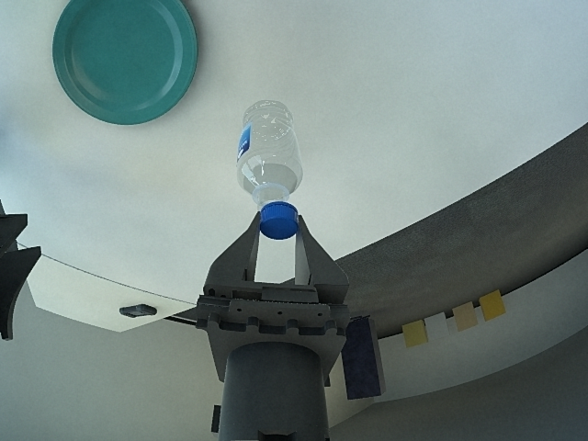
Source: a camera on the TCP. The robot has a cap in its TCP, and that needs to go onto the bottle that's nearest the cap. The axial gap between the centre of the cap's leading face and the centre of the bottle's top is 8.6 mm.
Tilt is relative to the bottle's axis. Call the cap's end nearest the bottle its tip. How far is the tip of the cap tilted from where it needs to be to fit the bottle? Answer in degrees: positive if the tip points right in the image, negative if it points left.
+4°

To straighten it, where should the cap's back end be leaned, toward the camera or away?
It should be leaned away from the camera.
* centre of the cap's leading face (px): [279, 214]
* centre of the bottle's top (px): [271, 207]
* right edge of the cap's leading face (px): [298, 213]
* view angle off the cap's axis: 50°
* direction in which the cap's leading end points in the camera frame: [-0.03, -0.78, 0.63]
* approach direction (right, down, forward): [-0.09, -0.82, 0.56]
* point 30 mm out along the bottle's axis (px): [273, 239]
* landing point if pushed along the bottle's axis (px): [278, 205]
